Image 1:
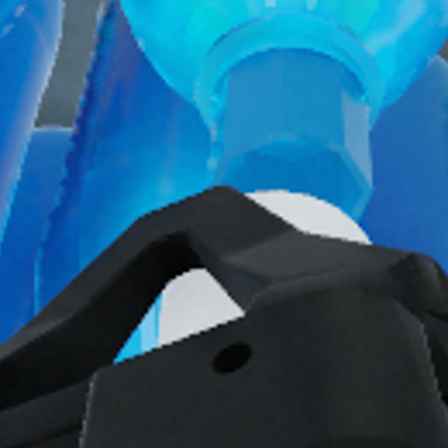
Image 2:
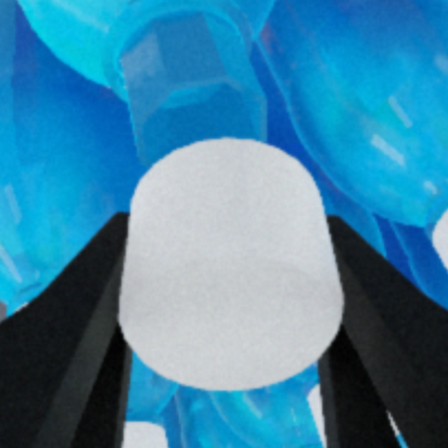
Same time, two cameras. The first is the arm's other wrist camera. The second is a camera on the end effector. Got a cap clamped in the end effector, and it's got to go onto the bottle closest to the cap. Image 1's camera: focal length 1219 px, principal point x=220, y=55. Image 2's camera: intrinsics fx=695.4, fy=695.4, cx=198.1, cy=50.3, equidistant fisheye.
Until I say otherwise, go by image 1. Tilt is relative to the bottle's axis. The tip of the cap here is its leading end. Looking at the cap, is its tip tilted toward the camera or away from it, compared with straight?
away
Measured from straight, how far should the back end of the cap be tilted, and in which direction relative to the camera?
14°, away from the camera
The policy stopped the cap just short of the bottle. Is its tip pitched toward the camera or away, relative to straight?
Its tip is pitched away from the camera.
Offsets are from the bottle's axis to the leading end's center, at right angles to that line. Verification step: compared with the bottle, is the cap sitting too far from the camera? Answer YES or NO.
YES
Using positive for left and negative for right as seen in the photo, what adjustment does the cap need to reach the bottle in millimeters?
-2.2 mm
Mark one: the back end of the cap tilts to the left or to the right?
right
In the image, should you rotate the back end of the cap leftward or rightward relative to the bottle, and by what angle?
Leftward, 3°
